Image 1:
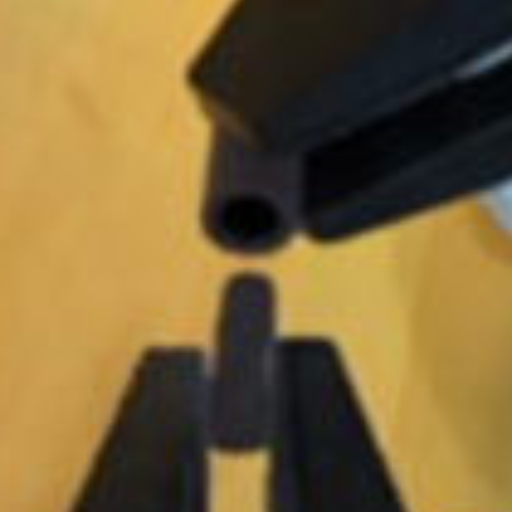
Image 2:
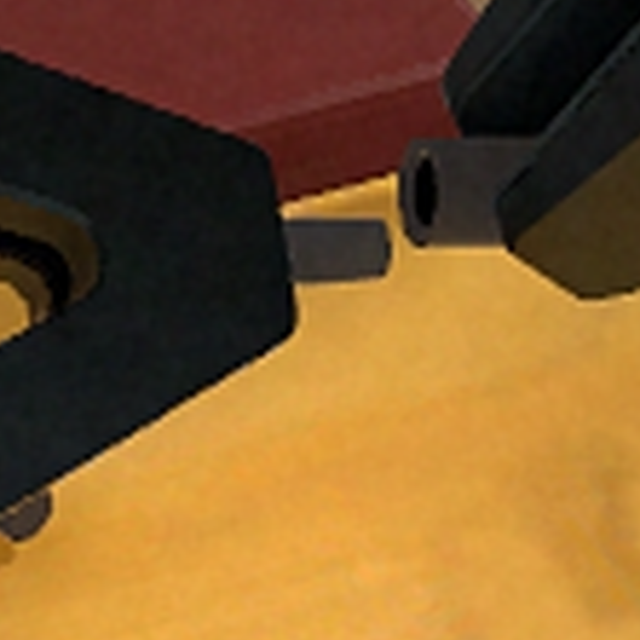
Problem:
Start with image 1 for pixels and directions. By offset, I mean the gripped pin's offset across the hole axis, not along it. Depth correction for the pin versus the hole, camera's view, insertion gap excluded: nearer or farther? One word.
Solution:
nearer
